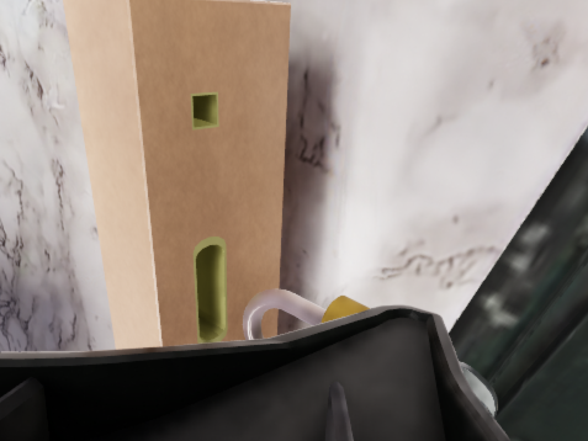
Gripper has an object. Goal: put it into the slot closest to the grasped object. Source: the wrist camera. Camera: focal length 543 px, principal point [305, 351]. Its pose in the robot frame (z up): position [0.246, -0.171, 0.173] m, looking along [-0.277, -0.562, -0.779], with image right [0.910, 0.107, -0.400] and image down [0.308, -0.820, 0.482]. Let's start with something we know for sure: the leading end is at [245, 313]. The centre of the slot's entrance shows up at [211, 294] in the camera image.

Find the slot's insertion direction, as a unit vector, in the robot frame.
[-0.93, -0.04, -0.36]
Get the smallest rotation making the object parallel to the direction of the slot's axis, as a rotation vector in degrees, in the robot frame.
[-3, -12, 8]
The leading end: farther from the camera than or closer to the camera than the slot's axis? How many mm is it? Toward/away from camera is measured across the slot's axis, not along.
0.0 mm
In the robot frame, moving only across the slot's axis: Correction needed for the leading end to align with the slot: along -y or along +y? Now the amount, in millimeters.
-y, 0.1 mm
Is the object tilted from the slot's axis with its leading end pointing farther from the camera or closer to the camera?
Closer
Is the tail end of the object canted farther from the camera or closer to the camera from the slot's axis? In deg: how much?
Farther, 14.8 degrees
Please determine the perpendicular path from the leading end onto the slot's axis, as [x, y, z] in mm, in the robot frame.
[0.0, -0.1, 0.1]
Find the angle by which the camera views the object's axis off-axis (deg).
63.1 degrees
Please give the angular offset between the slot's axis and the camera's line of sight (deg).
44.3 degrees
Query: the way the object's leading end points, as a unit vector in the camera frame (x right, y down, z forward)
[-0.82, -0.46, 0.33]
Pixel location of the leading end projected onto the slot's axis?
[244, 314]
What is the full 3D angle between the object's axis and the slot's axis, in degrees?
14.9 degrees
